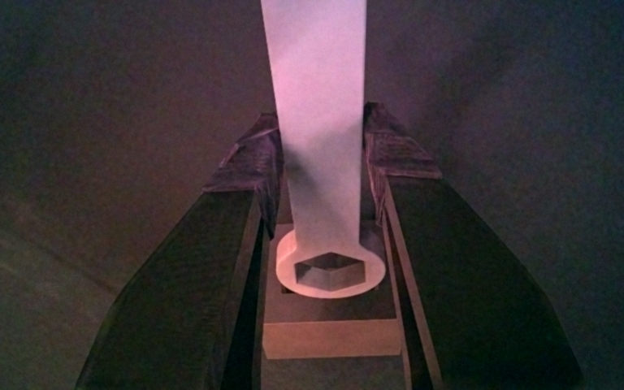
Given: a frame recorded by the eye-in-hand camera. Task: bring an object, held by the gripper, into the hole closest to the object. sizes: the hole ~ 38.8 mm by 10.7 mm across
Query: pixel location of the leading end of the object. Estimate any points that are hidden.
x=332, y=287
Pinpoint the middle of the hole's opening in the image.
x=329, y=280
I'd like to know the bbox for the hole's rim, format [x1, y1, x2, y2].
[281, 266, 378, 293]
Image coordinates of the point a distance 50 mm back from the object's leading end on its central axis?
x=327, y=208
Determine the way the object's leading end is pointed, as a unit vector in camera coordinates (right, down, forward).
[0.06, 0.61, 0.79]
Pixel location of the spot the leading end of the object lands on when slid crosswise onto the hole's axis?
x=328, y=265
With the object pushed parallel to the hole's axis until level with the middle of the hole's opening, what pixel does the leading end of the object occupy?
x=332, y=301
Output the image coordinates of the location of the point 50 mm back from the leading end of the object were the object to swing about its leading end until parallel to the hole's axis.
x=327, y=209
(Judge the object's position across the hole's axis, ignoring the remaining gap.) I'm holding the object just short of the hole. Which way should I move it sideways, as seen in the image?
Left.
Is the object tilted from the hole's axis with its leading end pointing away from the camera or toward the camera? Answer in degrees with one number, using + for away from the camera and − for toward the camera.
0
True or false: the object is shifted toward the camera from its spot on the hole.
True
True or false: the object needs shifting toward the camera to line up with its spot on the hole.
False
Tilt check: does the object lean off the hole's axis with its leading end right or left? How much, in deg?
0 deg
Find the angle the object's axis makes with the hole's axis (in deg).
0 deg
